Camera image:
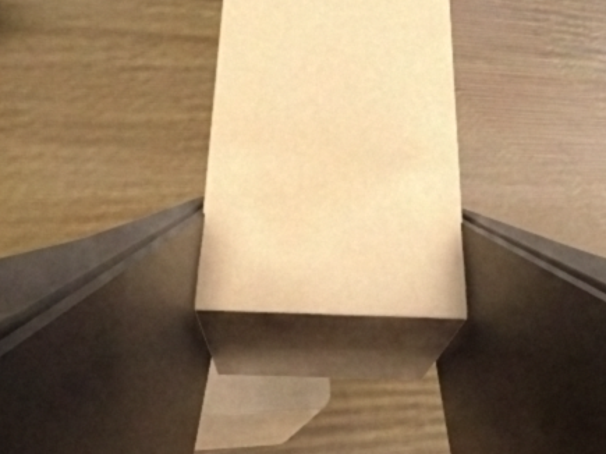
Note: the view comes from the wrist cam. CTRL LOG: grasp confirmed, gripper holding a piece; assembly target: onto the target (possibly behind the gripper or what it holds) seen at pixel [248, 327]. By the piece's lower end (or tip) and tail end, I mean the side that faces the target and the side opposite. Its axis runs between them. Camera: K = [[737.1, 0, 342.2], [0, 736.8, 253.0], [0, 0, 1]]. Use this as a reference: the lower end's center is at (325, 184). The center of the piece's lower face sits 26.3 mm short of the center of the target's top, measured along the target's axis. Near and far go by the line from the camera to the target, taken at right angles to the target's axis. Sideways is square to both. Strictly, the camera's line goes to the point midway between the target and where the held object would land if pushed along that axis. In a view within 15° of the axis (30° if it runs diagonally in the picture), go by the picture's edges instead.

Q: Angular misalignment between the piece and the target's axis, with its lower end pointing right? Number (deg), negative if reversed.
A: 11
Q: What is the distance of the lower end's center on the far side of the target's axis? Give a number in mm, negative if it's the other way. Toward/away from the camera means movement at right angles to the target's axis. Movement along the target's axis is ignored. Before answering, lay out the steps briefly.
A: Lower end at (325, 184), target at (248, 327)
Gap along the axis ≈ 26.3 mm
Pushed straight on, it lands at (284, 255)
Its miss has a component of 79.7 px to the far side
Scale that way ≈ 4.94 px/mm
Offset = 79.7 / 4.94 = 16.1 mm
=> 16.1
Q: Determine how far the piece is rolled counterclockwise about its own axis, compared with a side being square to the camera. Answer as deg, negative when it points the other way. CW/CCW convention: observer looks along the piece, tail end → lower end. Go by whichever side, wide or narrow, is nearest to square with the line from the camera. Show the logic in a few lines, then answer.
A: Across its lower end, its midline runs from (232, 180) to (416, 188)
Square to the camera, that would run from (233, 175) to (416, 194)
So it's rolled about 4° counterclockwise
=> 4
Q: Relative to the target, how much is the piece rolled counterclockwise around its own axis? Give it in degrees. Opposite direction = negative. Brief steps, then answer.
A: Across its lower end, its midline runs from (232, 180) to (416, 188)
Matched to the target, that would run from (232, 191) to (415, 178)
So it's rolled about 7° clockwise
=> -7
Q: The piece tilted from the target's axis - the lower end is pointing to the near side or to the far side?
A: Far side
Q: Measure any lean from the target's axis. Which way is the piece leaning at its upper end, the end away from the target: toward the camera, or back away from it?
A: Toward the camera
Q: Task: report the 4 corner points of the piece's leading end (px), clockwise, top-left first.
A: (244, 22), (411, 32), (422, 380), (217, 375)
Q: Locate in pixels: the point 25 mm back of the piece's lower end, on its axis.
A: (334, 91)
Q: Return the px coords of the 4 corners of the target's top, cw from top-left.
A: (164, 247), (316, 251), (334, 409), (168, 417)
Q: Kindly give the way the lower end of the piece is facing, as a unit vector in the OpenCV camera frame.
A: [-0.07, 0.39, 0.92]
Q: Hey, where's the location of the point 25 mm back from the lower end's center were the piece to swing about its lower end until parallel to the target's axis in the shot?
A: (381, 85)
